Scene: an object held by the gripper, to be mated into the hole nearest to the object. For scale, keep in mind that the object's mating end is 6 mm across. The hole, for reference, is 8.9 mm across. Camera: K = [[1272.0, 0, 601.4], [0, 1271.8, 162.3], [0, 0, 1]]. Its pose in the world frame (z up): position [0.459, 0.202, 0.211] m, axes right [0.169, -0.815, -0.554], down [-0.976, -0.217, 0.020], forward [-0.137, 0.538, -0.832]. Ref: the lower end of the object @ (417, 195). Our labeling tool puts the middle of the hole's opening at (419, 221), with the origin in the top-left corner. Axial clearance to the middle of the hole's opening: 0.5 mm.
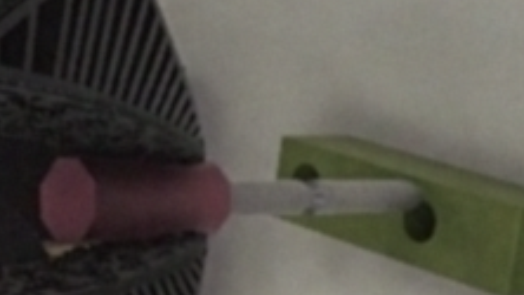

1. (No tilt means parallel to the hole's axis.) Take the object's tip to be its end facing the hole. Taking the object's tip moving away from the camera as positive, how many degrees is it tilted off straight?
4°
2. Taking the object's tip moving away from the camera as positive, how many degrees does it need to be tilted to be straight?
-4°
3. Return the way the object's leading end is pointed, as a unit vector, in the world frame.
[-0.05, 0.06, -1.00]
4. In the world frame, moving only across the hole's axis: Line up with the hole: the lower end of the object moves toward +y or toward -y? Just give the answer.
-y
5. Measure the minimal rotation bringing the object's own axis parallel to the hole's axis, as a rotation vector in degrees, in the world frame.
[-3, -3, 0]
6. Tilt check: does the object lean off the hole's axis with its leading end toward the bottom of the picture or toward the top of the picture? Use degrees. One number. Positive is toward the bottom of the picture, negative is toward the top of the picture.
2
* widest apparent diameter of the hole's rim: 45 px
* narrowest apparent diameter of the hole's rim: 33 px
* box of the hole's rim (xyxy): [403, 199, 436, 243]
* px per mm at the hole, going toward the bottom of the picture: 5.0
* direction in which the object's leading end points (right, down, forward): [0.49, 0.01, 0.87]
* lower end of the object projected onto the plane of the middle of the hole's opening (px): (419, 195)
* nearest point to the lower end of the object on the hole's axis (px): (418, 221)
